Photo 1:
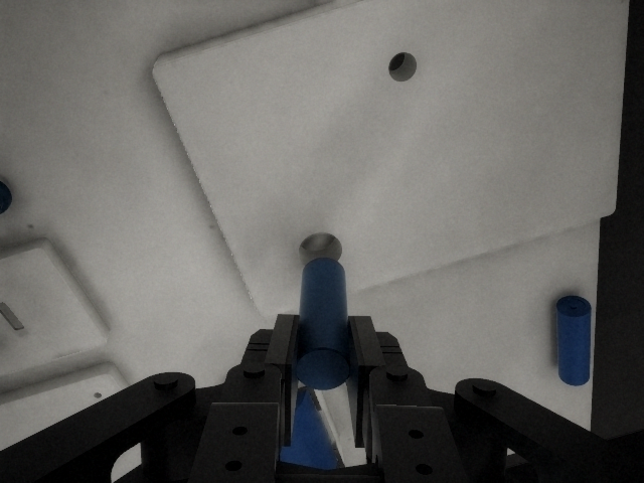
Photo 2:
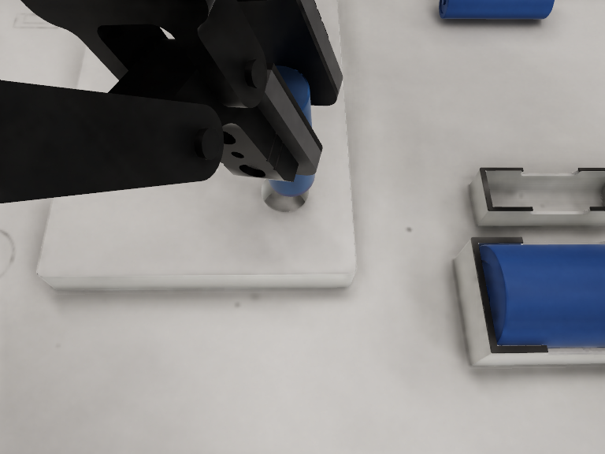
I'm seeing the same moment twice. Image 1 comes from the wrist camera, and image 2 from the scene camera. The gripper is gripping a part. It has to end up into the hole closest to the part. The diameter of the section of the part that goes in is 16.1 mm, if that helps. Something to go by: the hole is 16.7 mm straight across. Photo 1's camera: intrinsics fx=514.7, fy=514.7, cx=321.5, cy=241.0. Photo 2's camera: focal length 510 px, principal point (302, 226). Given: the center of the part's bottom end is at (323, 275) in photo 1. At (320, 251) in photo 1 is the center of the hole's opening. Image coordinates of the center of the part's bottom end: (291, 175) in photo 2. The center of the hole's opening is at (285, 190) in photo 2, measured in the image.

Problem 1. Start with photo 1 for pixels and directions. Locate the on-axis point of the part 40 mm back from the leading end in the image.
(323, 346)

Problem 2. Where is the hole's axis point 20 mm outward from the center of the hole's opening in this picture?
(327, 282)

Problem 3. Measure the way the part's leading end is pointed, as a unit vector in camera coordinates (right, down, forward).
[0.01, -0.47, 0.88]

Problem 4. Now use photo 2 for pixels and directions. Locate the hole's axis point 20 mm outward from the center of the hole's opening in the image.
(285, 160)

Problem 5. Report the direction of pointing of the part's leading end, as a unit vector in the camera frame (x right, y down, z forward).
[0.06, 0.32, 0.95]

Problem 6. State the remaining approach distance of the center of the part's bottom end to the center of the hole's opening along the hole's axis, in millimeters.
12.4 mm

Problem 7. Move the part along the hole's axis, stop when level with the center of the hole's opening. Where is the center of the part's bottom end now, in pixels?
(290, 193)

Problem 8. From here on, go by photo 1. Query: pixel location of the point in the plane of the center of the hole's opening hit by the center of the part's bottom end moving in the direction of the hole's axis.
(319, 256)

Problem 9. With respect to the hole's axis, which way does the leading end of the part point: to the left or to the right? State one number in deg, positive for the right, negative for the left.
7

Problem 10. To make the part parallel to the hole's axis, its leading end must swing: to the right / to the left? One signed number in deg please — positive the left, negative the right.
7

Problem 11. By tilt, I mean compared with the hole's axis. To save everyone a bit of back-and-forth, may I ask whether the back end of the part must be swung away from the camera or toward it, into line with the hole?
Away

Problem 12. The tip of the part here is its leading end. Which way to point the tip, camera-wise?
Toward the camera.

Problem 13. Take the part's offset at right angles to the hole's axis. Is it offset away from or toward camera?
Away
